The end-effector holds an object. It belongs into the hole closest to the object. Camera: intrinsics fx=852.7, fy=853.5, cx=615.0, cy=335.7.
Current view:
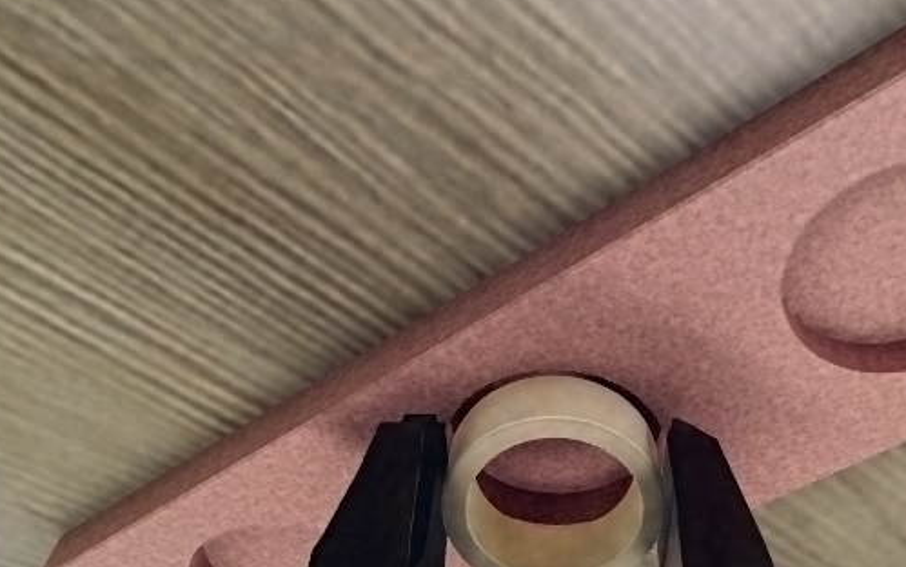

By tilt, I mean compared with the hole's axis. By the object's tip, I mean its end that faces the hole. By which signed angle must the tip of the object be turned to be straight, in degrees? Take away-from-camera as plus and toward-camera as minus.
-11°
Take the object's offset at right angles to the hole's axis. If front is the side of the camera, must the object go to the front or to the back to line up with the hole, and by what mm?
To the back, 2.8 mm.
